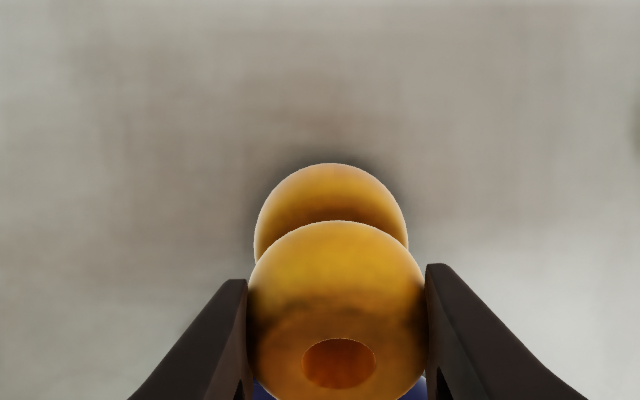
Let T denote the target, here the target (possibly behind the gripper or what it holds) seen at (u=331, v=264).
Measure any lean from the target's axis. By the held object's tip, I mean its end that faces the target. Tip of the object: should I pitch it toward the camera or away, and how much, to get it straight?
Away, 14°
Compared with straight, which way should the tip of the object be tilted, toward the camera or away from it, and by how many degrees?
Away from the camera, 14°
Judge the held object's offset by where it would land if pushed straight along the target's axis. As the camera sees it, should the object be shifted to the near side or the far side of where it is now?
the far side
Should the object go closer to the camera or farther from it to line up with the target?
Farther
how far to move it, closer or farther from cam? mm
farther, 3 mm
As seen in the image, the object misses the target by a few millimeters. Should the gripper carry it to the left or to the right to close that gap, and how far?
To the left, 1 mm
